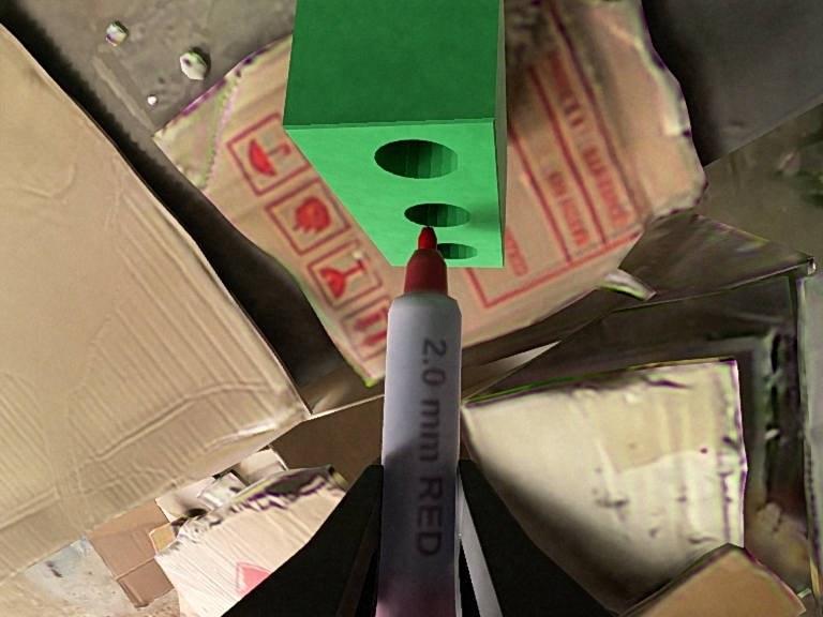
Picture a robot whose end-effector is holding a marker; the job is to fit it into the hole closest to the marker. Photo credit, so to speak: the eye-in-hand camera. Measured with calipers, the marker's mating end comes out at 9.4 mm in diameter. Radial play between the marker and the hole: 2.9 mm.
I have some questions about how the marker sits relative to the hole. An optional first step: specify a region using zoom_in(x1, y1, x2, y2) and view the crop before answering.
zoom_in(320, 150, 520, 350)
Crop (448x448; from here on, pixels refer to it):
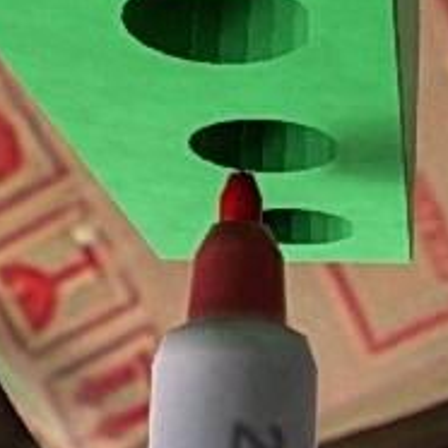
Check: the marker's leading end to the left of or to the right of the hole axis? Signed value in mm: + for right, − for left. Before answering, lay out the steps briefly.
Leading end at [241, 170], hole at [263, 147]
Gap along the axis ≈ 2.6 mm
Pushed straight in, it lands at [243, 146]
Its miss has a component of 20.3 px left
Scale that way ≈ 9.99 px/mm
Offset = 20.3 / 9.99 = 2.0 mm
=> -2.0
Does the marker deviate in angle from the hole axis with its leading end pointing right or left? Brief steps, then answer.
Leading end at [241, 170]
20 mm back along its center line: [235, 367]
If it were straight, that would be at [229, 366]
The difference has a component of 5.6 px right
At about 10.33 px/mm, that's 5.6 / 10.33 = 0.5 mm
Its tail end leans asin(0.5 / 20) = 1° that way, so its leading end points left
=> Left
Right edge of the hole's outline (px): [339, 151]
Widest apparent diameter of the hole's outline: 151 px
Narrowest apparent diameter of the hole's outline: 53 px
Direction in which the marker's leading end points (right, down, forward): [0.04, -0.98, 0.17]
